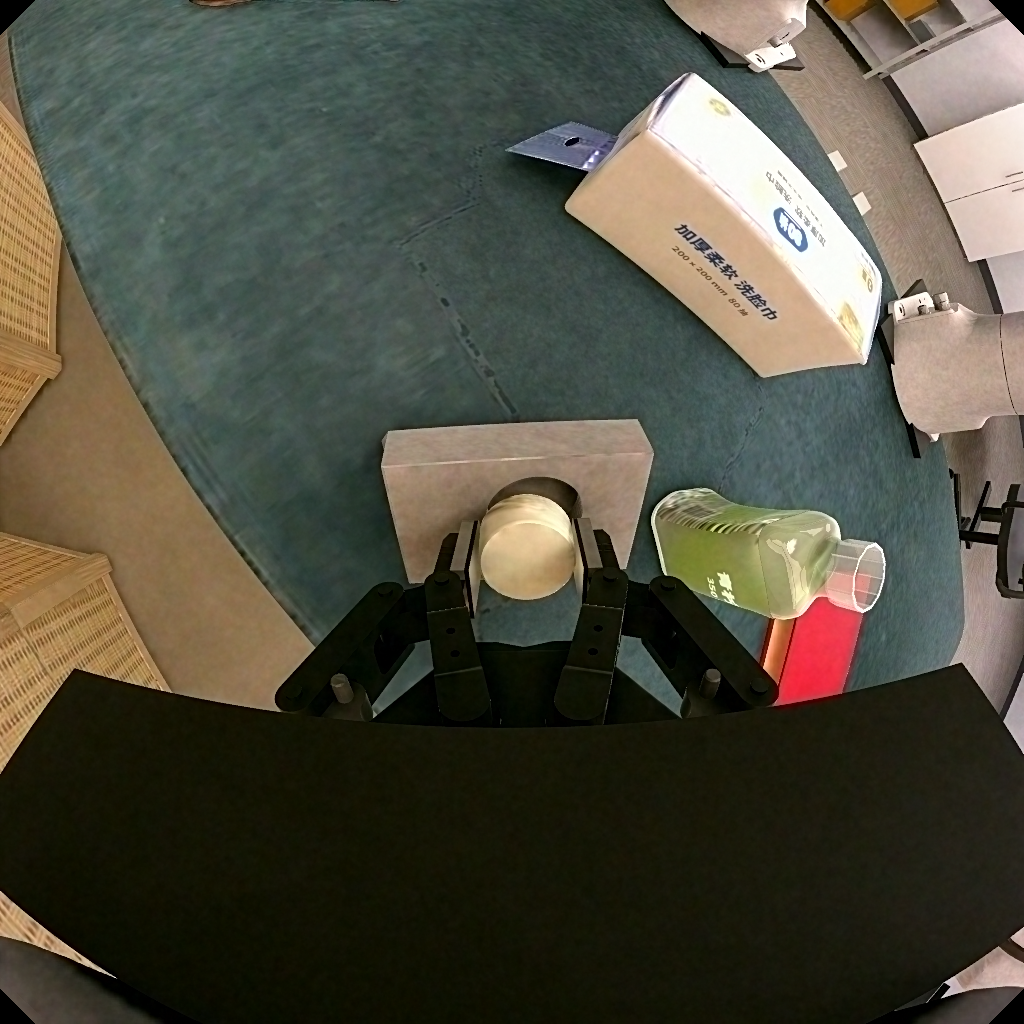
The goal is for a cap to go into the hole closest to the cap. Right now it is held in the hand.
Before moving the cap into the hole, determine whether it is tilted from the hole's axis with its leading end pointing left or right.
Right
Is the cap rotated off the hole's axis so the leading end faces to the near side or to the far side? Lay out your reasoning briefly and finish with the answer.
Leading end at (525, 535)
20 mm back along its center line: (527, 563)
If it were straight, that would be at (531, 573)
The difference has a component of 8.6 px to the near side
At about 1.65 px/mm, that's 8.6 / 1.65 = 5.2 mm
Its back end leans asin(5.2 / 20) = 15° that way, so its leading end points to the far side
Answer: Far side
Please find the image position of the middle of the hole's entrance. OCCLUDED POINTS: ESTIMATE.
(535, 514)
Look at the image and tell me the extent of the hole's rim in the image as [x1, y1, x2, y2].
[486, 476, 582, 547]
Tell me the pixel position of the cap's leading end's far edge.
(531, 572)
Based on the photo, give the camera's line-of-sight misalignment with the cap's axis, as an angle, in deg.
32
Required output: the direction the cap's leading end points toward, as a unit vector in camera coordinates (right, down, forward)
[-0.01, -0.48, 0.87]
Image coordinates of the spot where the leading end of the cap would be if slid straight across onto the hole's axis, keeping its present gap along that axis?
(538, 534)
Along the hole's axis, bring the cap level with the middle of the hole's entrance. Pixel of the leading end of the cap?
(523, 515)
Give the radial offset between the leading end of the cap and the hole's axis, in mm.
5.2
